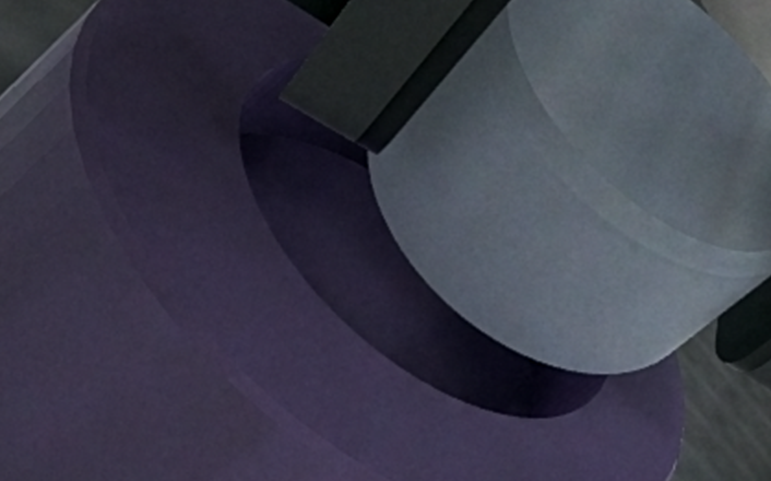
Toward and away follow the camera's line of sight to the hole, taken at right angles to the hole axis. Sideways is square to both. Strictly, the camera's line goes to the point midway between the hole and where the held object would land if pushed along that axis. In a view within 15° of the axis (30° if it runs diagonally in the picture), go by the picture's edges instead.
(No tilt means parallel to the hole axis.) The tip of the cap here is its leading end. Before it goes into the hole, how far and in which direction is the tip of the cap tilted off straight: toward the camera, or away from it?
14° away from the camera

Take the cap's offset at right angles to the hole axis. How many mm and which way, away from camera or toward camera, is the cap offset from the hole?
5.2 mm away from the camera.

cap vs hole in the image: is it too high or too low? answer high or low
low

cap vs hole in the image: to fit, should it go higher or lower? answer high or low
high
